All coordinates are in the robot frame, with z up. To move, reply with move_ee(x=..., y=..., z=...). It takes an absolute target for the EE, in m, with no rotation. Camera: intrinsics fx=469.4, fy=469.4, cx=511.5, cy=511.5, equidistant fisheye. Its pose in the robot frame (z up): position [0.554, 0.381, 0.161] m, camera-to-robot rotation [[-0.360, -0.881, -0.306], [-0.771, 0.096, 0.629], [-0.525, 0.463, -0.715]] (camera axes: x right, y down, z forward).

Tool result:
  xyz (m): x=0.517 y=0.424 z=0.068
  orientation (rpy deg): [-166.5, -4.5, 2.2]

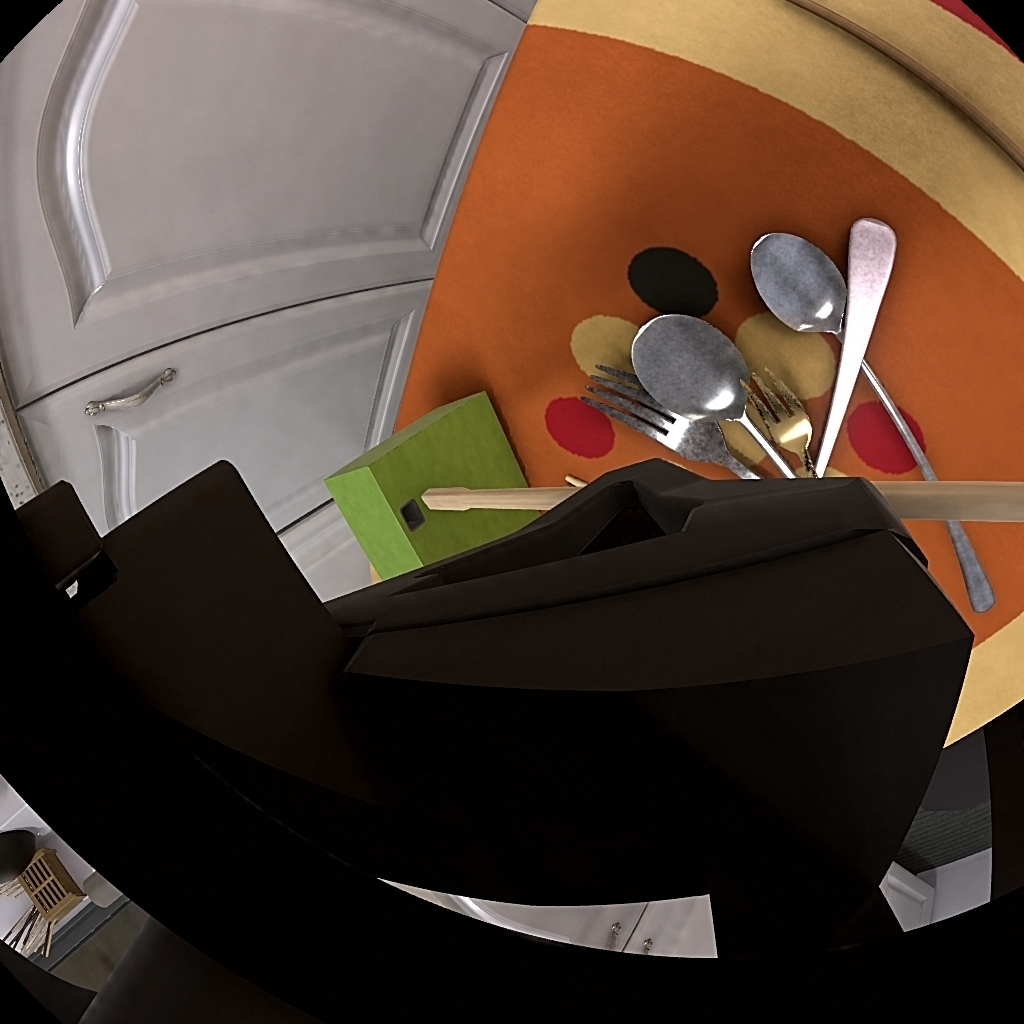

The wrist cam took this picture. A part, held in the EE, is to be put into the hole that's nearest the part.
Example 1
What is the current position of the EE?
x=0.517 y=0.424 z=0.068

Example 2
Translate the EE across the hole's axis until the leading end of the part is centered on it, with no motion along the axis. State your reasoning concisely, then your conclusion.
Now at x=0.517 y=0.424 z=0.068
Move by x=-0.006 y=0.000 z=0.001
x: 0.517 - 0.006 = 0.511
y: 0.424 + 0.000 = 0.424
z: 0.068 + 0.001 = 0.069
=> move_ee(x=0.511, y=0.424, z=0.069)

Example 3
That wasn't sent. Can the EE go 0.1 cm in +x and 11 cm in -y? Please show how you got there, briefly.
Now at x=0.517 y=0.424 z=0.068
Move by x=0.001 y=-0.110 z=0.000
x: 0.517 + 0.001 = 0.518
y: 0.424 - 0.110 = 0.314
z: 0.068 + 0.000 = 0.068
=> move_ee(x=0.518, y=0.314, z=0.068)

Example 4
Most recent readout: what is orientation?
[-166.5, -4.5, 2.2]
